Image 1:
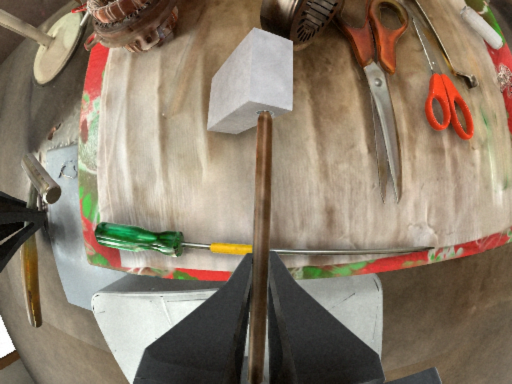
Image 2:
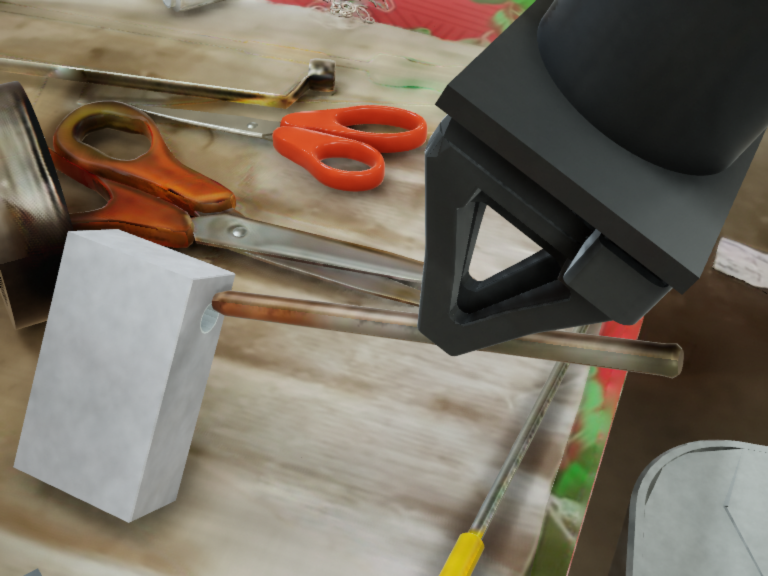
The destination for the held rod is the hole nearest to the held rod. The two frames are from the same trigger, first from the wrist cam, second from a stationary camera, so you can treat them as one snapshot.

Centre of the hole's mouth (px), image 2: x=209, y=317
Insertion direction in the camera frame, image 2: [-0.89, -0.32, 0.32]
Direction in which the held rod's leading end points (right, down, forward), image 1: [0.04, -0.98, 0.22]
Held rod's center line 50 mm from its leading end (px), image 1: x=262, y=196

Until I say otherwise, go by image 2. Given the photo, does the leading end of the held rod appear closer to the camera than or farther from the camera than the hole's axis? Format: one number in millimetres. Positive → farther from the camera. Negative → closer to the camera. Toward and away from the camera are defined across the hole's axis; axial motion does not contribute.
-5.2

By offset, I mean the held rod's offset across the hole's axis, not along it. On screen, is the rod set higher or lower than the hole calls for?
higher
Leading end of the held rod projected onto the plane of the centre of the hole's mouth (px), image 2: x=209, y=299
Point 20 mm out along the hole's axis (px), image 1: x=263, y=143
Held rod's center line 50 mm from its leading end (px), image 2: x=345, y=318
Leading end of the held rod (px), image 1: x=265, y=114

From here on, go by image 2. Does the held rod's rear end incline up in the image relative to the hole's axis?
Yes

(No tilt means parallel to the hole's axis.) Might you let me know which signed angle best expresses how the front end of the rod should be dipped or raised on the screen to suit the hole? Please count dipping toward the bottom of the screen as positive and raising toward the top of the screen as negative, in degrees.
-11°
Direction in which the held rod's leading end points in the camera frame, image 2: [-0.89, -0.10, 0.45]
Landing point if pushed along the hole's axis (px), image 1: x=265, y=109

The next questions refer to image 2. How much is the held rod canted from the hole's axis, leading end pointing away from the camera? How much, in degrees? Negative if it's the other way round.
10

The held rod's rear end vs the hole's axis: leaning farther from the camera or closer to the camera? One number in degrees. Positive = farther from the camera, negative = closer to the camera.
-10
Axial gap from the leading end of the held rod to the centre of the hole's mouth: 3.0 mm
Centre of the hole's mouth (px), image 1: x=264, y=113
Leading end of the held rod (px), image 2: x=217, y=302
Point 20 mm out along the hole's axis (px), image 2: x=259, y=337
